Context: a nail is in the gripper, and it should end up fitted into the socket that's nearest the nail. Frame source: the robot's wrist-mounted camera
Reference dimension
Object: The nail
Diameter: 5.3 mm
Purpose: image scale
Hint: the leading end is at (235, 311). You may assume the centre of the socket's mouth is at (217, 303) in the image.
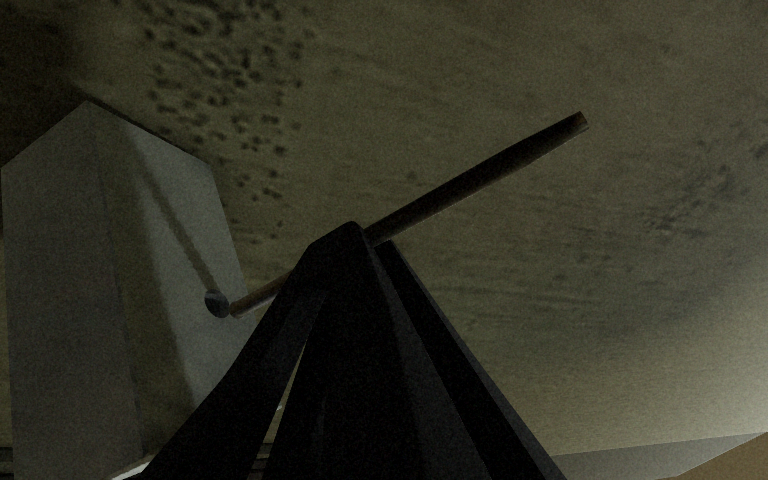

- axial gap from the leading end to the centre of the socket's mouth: 3.1 mm
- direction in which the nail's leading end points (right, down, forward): [-0.80, 0.43, 0.43]
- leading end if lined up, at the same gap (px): (225, 298)

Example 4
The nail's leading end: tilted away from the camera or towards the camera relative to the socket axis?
away

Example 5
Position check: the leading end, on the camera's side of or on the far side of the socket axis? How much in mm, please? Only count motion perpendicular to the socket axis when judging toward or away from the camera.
far side, 0.6 mm

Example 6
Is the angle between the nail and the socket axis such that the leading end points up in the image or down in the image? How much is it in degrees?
0°

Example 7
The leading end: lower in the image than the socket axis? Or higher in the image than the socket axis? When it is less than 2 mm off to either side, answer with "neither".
lower

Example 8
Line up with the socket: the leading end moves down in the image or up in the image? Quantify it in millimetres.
up, 4.4 mm
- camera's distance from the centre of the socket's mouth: 11.3 cm
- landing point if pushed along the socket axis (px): (226, 316)
